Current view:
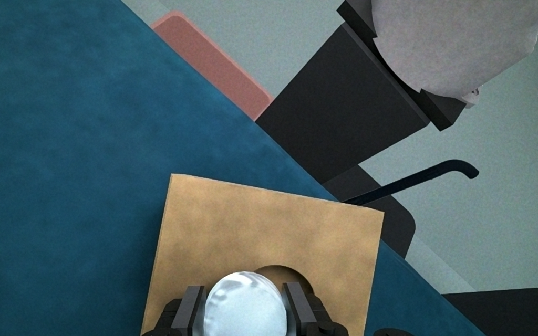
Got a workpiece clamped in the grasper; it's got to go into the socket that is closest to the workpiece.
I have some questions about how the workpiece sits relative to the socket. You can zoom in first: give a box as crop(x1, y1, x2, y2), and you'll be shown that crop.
crop(150, 116, 370, 336)
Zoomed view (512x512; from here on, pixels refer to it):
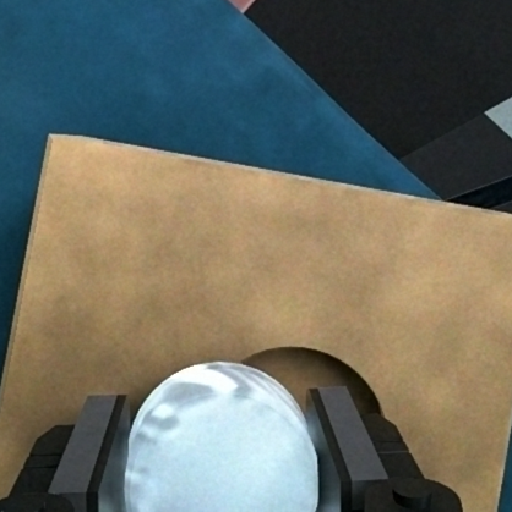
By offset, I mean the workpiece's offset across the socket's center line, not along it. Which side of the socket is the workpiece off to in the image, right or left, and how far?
Left, 13.3 mm
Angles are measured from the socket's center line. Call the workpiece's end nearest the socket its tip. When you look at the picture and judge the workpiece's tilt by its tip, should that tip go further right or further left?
The tip should go further right.
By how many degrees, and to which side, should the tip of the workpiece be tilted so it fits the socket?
4° to the right
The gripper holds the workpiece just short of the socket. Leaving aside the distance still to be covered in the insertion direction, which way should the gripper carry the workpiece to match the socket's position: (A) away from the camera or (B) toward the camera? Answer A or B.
A
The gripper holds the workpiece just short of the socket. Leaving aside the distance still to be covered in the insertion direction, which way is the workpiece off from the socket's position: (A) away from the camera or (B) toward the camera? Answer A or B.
B
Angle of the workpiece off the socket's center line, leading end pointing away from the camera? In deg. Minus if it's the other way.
1
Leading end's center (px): [219, 451]
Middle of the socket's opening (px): [292, 442]
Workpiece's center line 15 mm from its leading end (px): [219, 484]
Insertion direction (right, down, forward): [0.00, 0.03, 1.00]
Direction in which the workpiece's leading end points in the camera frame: [-0.06, 0.04, 1.00]
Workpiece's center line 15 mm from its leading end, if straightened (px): [213, 485]
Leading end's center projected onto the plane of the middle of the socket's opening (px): [224, 424]
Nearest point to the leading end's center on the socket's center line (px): [293, 472]
